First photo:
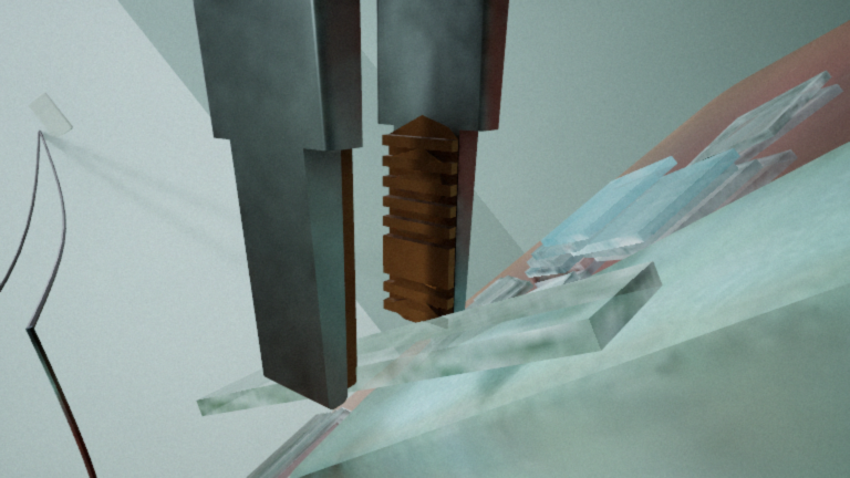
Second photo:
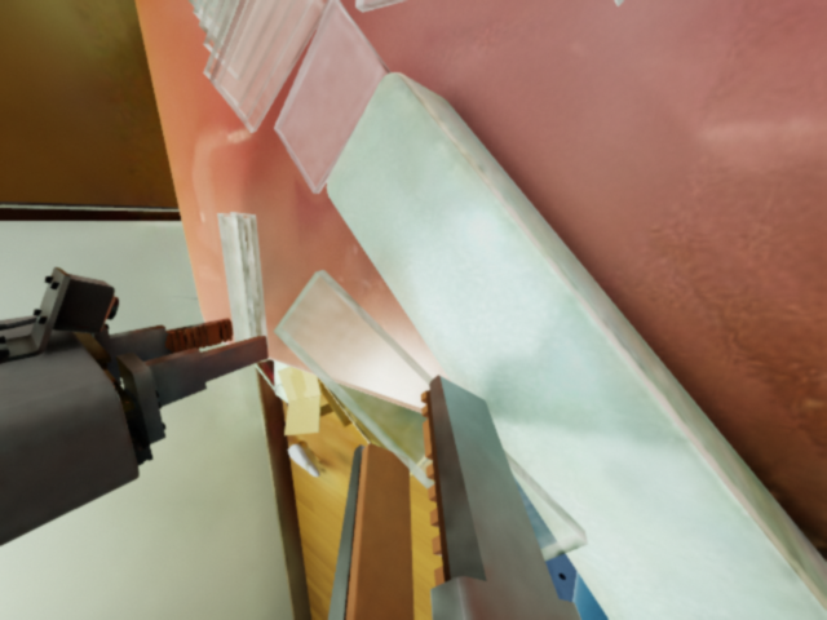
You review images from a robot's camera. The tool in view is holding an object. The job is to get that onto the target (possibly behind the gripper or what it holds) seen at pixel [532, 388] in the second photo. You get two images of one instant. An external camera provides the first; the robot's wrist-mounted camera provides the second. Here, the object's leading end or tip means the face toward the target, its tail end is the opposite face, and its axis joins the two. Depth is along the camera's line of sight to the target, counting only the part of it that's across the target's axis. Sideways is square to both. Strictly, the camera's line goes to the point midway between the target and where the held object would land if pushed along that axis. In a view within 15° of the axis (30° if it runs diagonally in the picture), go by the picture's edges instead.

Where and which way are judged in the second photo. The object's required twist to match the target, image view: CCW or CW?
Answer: CW

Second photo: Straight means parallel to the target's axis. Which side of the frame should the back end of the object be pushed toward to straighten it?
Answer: Left

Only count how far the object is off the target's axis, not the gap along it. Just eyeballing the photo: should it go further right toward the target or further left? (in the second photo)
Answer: It should go further right.

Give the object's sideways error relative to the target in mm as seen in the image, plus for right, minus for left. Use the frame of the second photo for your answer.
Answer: -14.8 mm

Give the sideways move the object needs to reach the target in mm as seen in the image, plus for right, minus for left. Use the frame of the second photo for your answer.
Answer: +14.8 mm

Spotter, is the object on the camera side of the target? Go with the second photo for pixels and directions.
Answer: No

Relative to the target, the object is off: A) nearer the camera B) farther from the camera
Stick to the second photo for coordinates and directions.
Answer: B

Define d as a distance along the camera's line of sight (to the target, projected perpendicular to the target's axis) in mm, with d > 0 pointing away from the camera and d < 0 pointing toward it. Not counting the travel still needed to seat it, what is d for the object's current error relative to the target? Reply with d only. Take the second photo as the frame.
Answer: 23.0
